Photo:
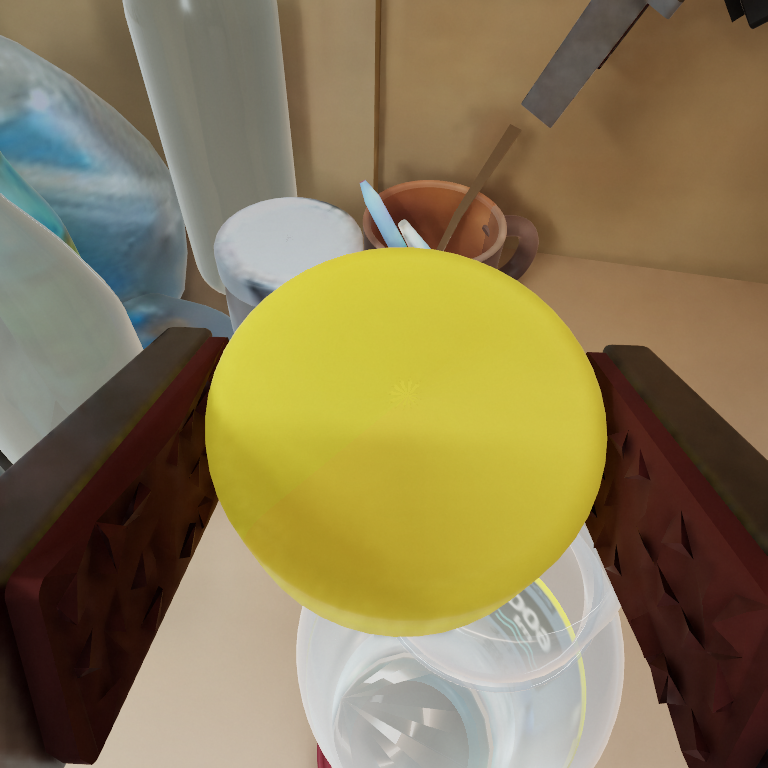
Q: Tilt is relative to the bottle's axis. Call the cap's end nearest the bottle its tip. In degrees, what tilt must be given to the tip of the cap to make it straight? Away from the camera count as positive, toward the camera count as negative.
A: -11°

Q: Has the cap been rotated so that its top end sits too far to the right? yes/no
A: yes

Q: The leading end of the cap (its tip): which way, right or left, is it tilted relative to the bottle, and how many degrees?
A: Left, 3°

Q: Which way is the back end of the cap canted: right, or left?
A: It's canted right.

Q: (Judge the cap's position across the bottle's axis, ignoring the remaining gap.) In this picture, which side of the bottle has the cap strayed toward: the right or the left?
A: It has strayed toward the left.

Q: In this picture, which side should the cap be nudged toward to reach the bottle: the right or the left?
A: It should be nudged toward the right.

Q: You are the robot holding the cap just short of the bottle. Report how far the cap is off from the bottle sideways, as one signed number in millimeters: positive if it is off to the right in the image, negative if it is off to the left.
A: -15 mm
